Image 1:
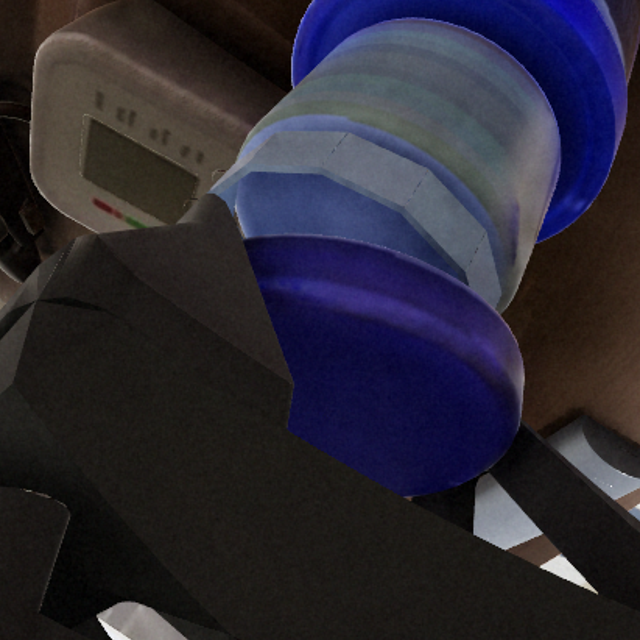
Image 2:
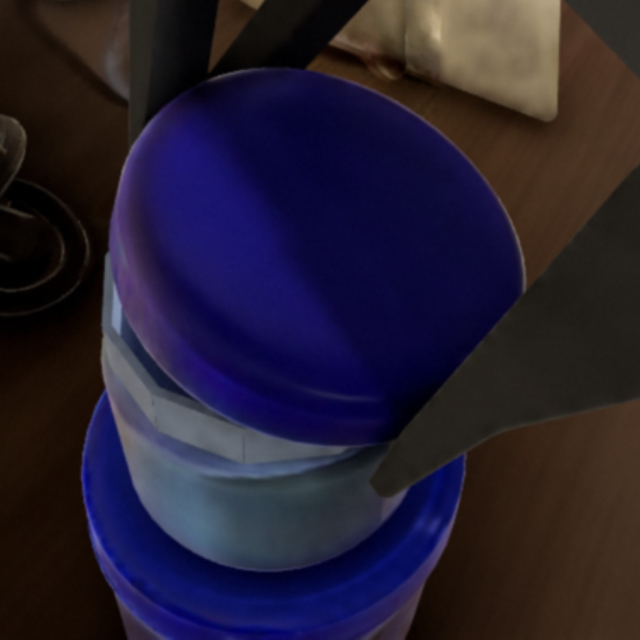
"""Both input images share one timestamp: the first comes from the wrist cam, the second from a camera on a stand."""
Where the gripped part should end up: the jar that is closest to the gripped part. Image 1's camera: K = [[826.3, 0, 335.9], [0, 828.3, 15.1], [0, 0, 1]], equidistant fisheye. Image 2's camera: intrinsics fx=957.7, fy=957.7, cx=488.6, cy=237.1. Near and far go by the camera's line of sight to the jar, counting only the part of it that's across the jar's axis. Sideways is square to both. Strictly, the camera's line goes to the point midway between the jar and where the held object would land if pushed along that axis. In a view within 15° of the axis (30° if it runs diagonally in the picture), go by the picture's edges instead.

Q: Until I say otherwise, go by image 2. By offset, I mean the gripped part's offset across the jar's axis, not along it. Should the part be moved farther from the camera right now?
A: Yes

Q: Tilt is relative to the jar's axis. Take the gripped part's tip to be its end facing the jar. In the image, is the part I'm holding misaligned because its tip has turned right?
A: No

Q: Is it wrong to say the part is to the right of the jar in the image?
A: No

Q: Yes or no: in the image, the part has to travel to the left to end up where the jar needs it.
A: Yes

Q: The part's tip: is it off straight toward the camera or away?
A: Away, by 4°.

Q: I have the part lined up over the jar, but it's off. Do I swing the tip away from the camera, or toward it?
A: Toward the camera.
